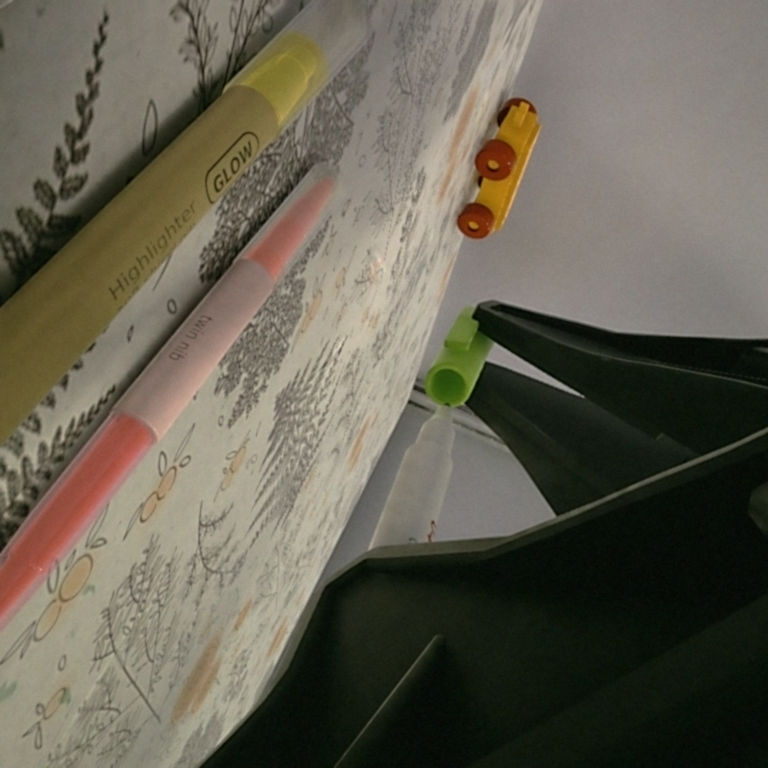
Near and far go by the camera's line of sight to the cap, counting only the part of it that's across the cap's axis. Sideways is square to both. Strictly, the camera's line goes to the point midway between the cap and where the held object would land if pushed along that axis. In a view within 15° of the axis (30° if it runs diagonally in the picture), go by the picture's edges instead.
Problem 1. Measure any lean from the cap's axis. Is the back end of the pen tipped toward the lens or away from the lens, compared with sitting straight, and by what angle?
Away from the lens, 7°
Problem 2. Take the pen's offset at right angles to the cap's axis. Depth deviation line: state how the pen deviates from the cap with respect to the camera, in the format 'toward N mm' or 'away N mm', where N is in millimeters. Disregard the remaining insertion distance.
away 2.9 mm
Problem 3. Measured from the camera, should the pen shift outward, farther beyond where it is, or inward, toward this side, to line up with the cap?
Inward
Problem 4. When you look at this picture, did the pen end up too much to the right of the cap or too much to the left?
right
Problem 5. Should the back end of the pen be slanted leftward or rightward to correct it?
It should be slanted leftward.
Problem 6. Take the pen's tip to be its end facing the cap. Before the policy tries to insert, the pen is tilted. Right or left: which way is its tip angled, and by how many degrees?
Left, 4 degrees
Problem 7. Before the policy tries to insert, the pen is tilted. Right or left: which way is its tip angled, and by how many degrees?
Left, 4 degrees
